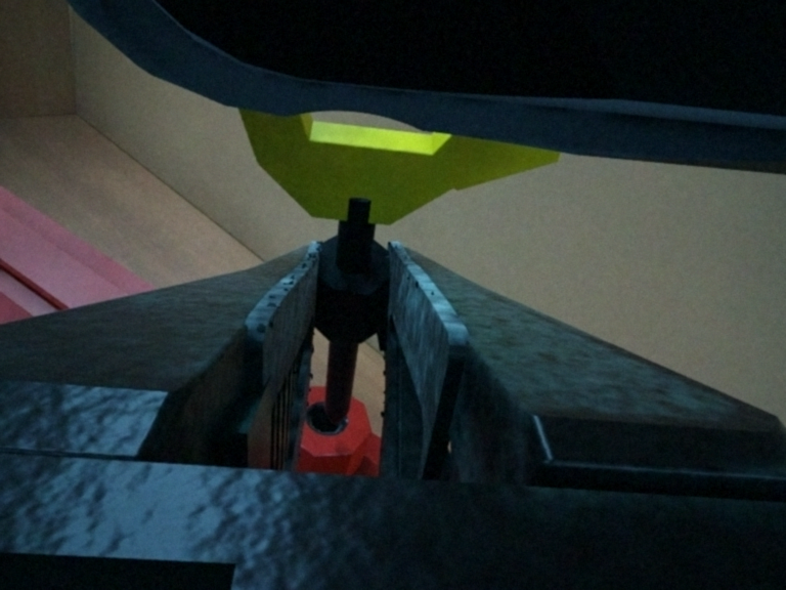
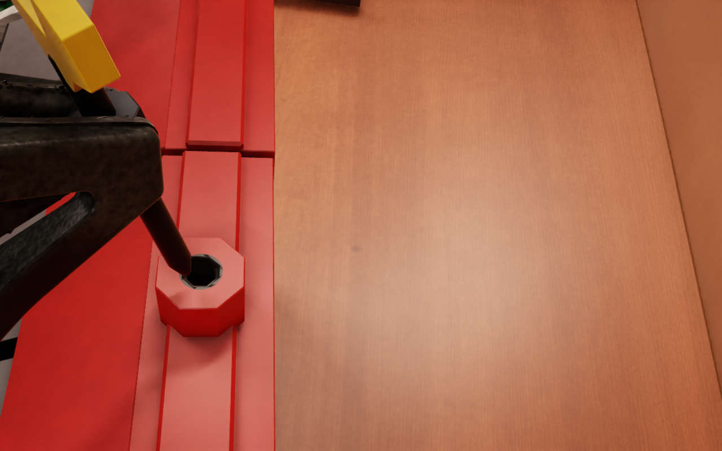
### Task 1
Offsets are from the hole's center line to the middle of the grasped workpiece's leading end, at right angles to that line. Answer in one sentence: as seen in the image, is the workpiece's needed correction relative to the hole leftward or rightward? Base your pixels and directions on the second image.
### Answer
Its needed correction is rightward.

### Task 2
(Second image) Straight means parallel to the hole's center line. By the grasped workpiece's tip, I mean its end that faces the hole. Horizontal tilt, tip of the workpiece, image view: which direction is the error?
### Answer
Right

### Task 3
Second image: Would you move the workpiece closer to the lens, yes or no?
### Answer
No

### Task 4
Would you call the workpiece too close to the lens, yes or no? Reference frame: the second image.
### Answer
Yes
